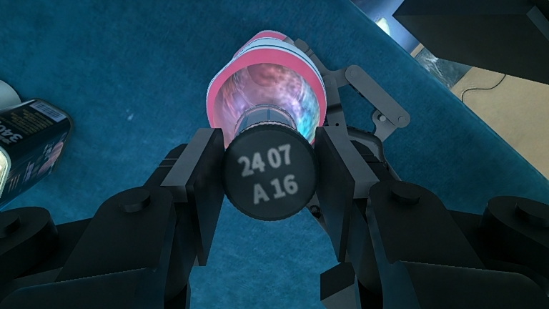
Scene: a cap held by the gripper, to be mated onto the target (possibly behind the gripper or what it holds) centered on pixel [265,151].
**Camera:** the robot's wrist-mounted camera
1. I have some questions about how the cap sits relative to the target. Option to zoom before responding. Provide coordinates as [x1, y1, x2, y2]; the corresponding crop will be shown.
[210, 90, 370, 250]
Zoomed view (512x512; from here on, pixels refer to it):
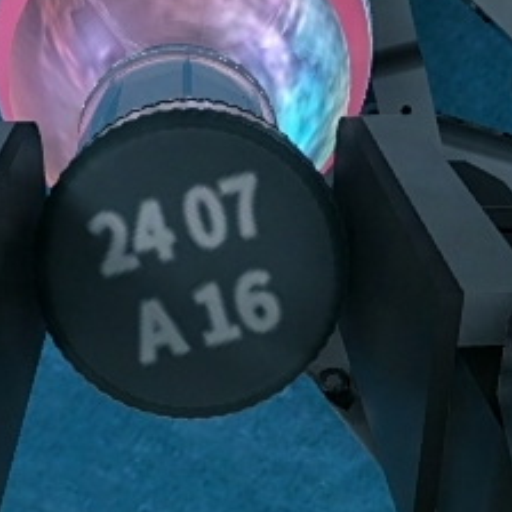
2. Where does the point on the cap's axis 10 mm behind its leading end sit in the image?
x=191, y=252
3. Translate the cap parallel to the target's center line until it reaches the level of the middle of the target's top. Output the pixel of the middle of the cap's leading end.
x=190, y=212
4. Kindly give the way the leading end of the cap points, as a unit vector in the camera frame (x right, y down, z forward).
[-0.02, -0.15, 0.99]
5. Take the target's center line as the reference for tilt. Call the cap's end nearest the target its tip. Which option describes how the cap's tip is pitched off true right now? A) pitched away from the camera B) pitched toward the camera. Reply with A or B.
A
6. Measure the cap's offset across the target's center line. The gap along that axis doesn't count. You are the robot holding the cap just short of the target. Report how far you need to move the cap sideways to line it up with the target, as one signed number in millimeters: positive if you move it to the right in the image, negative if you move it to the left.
-1.6 mm
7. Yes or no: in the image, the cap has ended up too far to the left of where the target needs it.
No
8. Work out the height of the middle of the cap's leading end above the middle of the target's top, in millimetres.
5.6
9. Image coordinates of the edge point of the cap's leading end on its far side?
x=189, y=367
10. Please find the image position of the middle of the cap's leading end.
x=190, y=235
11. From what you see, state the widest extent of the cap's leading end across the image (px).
274
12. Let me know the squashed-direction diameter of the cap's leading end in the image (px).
268
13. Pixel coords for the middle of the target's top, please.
x=176, y=197
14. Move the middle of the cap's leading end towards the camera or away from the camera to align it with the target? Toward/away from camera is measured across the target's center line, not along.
towards
